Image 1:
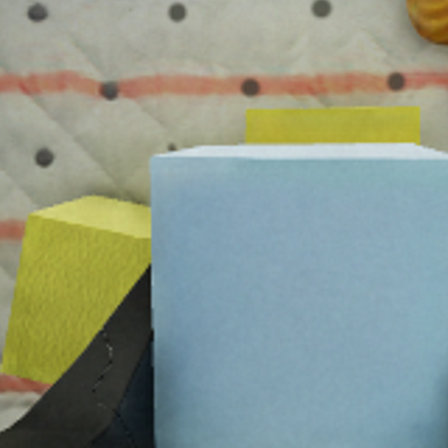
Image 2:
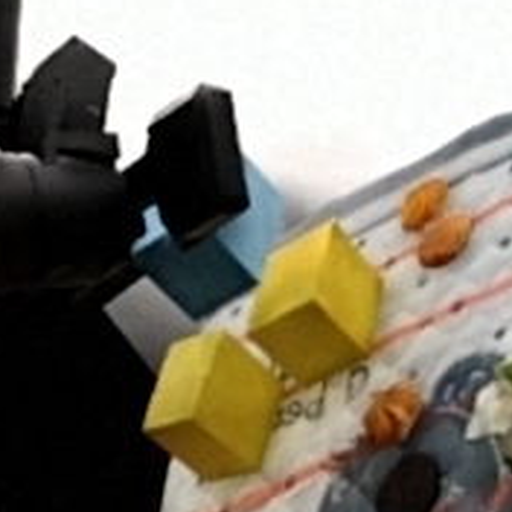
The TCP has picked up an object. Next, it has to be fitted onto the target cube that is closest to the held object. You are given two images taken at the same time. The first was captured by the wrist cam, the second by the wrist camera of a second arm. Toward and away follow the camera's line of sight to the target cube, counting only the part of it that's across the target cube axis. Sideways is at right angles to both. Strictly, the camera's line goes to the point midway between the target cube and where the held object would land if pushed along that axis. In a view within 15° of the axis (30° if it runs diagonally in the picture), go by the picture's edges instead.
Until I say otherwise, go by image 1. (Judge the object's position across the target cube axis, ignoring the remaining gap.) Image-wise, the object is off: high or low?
Low
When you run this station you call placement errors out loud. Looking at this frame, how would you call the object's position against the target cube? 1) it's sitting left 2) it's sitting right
1
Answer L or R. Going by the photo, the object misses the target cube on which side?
L
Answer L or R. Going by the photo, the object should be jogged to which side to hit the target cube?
R
